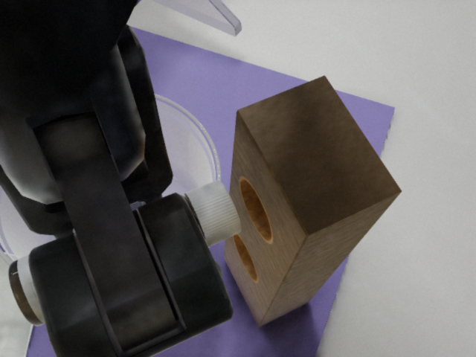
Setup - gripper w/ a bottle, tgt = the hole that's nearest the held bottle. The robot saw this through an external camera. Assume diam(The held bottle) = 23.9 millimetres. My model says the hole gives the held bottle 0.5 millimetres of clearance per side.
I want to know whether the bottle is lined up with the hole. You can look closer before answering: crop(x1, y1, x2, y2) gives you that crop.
crop(160, 100, 320, 260)
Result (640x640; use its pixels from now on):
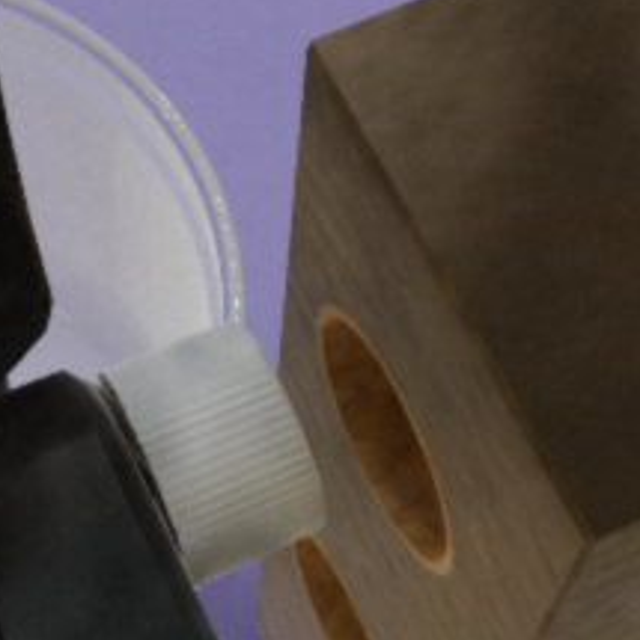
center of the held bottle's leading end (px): [280, 422]
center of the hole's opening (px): [382, 439]
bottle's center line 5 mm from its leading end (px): [231, 443]
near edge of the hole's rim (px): [413, 427]
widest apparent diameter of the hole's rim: 269 px
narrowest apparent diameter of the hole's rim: 63 px
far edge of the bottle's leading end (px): [266, 430]
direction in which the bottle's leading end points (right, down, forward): [0.90, -0.38, 0.19]
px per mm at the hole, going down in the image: 10.9
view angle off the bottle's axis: 81°
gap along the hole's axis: 8 mm
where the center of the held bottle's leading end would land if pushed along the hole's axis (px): [356, 388]

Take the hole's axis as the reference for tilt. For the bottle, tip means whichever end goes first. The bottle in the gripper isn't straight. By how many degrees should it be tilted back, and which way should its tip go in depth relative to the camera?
2°, tip away from the camera

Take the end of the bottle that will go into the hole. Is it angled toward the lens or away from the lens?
Toward the lens

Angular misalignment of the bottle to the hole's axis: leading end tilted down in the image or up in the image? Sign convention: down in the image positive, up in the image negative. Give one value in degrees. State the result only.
0
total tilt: 2°
